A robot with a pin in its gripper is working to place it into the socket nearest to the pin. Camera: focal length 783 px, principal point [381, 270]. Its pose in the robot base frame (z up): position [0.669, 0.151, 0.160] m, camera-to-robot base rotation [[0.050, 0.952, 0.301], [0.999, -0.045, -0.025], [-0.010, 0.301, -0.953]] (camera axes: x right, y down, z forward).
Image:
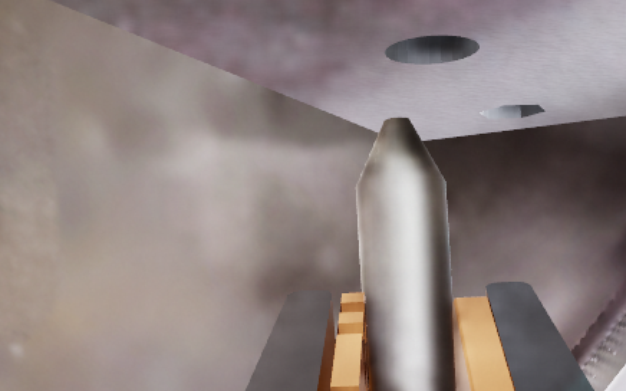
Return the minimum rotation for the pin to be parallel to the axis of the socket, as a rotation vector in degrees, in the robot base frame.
[0, 1, -1]
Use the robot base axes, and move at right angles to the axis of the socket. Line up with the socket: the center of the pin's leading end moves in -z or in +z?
-z
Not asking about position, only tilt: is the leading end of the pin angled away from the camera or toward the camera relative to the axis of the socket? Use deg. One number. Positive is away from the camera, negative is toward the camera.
1
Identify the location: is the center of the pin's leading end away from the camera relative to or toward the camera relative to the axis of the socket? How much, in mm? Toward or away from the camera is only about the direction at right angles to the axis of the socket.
Toward, 2.4 mm
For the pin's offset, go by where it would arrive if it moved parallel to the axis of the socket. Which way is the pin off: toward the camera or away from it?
Toward the camera, 2.4 mm.
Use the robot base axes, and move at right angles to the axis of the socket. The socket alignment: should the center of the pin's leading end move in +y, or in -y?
+y
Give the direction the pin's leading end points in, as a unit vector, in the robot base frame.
[-0.94, -0.01, -0.33]
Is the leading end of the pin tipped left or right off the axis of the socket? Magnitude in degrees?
Left, 1°
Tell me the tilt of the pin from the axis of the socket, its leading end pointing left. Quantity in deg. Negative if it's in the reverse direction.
1
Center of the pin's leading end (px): [396, 120]
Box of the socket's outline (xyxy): [384, 35, 479, 64]
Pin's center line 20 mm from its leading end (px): [409, 334]
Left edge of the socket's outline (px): [384, 53]
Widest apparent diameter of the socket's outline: 95 px
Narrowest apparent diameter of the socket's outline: 28 px
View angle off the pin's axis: 77°
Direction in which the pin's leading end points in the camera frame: [-0.06, -1.00, 0.03]
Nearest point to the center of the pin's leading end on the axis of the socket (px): [435, 123]
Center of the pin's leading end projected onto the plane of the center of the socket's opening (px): [393, 45]
